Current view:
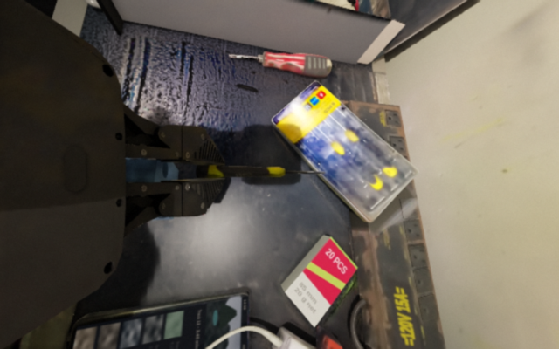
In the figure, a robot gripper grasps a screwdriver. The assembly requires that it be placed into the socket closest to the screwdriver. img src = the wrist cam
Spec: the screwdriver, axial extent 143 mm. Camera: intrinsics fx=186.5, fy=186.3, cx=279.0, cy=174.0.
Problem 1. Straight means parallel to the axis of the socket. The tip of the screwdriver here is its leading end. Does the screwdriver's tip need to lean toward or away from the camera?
It needs to lean toward the camera.
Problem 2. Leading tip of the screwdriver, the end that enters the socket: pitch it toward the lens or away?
Toward the lens
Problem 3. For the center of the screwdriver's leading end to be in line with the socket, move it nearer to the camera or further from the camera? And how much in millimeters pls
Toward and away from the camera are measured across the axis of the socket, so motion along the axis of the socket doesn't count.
Can't tell exactly from this view: probably between 2.0 mm nearer and 12.0 mm further. A closer look or another angle would help.
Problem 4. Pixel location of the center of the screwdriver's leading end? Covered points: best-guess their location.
[197, 171]
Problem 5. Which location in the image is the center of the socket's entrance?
[165, 169]
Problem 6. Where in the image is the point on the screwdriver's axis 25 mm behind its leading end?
[221, 171]
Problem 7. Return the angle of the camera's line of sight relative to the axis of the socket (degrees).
73
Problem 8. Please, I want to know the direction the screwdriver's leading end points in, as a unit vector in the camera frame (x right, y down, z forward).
[-0.99, -0.01, -0.14]
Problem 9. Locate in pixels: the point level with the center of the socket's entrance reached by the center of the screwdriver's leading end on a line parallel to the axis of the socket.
[164, 171]
